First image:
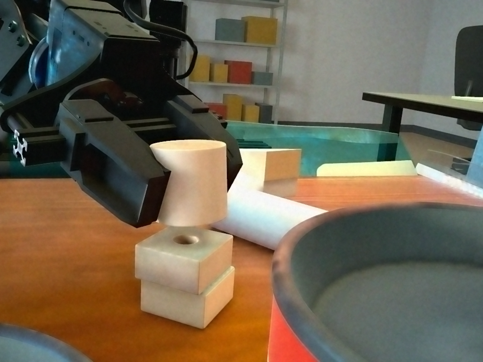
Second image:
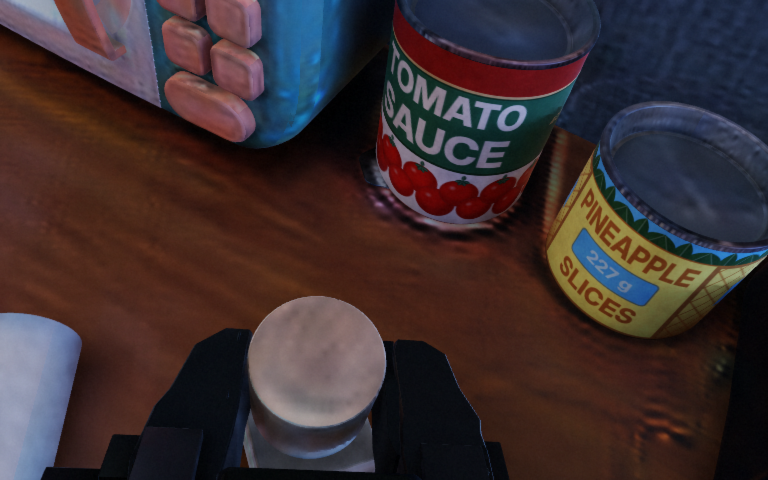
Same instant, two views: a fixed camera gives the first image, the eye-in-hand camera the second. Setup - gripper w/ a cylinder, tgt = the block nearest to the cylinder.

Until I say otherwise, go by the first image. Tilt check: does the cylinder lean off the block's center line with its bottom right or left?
Right

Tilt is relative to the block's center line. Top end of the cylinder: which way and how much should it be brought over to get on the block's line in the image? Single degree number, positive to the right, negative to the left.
4°

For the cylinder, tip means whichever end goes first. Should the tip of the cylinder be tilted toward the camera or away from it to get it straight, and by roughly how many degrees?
Away from the camera, 3°

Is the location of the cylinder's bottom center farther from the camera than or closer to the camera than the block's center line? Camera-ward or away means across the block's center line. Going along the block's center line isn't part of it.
Closer

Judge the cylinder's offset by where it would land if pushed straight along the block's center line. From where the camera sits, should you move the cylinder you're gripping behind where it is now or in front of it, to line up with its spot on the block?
Behind
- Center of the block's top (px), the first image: [186, 239]
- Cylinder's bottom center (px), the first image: [190, 216]
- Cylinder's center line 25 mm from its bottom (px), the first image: [188, 155]
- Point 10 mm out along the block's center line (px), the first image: [187, 216]
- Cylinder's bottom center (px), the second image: [310, 398]
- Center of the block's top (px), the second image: [308, 421]
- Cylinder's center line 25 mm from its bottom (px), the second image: [316, 365]
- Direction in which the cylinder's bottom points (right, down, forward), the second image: [-0.15, 0.50, 0.85]
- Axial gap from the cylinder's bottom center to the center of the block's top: 10.8 mm
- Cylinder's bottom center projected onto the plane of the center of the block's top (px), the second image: [309, 414]
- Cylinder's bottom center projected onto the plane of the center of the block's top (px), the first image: [189, 241]

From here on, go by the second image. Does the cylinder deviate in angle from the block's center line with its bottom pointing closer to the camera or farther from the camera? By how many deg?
Farther, 5°

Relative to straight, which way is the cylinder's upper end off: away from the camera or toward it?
Its upper end is off toward the camera.
